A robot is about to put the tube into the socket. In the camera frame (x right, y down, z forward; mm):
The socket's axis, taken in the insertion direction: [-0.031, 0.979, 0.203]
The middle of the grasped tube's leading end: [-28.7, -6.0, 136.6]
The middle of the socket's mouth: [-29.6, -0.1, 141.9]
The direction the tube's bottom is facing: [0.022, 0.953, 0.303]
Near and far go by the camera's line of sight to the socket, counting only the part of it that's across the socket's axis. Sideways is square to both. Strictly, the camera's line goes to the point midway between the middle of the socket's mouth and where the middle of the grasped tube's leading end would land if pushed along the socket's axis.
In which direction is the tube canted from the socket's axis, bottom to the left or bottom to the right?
right
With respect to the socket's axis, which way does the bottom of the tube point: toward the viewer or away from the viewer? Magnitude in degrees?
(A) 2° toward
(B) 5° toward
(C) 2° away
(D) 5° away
D
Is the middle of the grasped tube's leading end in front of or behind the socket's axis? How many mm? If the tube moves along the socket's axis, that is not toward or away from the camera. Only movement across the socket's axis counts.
in front, 4.1 mm
